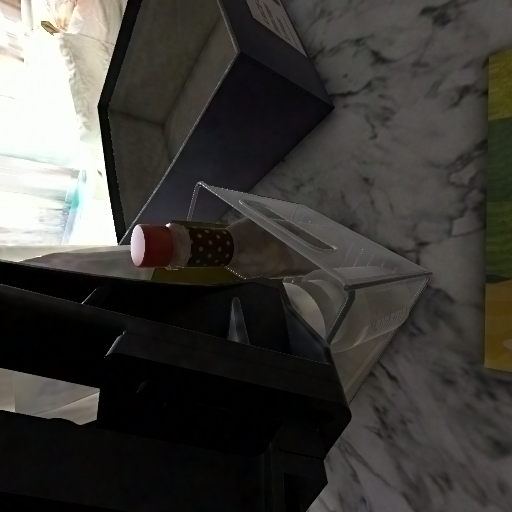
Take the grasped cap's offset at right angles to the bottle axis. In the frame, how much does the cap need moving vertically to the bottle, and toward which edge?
2.9 mm, toward the top edge
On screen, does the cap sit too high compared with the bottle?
No
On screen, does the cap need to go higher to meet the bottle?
Yes
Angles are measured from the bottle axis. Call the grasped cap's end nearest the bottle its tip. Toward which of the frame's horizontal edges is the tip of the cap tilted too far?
Toward the top edge
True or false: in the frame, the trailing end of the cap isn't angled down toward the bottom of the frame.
False
